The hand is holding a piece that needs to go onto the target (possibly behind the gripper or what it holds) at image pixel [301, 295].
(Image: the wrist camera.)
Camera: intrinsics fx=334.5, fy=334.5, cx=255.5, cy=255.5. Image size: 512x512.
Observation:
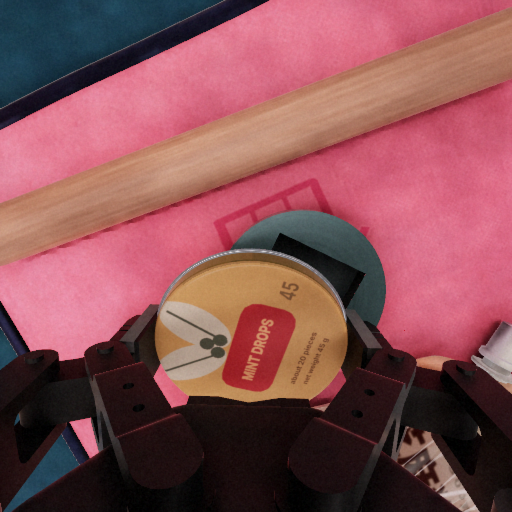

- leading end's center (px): (251, 334)
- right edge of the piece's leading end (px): (346, 323)
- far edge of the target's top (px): (311, 371)
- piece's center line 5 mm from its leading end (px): (251, 342)
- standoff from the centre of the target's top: 12 mm
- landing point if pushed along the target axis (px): (252, 323)
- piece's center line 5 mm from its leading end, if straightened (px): (251, 339)

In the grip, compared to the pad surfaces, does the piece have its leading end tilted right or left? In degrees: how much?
0°

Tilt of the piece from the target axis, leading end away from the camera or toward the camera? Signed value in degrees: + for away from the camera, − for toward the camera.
-14

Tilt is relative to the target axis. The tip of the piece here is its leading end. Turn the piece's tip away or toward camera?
away

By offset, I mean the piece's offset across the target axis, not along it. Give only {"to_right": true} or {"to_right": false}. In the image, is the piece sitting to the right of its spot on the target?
{"to_right": false}

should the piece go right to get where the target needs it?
yes

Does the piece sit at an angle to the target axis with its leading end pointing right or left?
right

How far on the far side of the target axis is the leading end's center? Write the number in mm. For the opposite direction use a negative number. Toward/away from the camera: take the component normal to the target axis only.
+10

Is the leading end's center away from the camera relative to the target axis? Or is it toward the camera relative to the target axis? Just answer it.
away
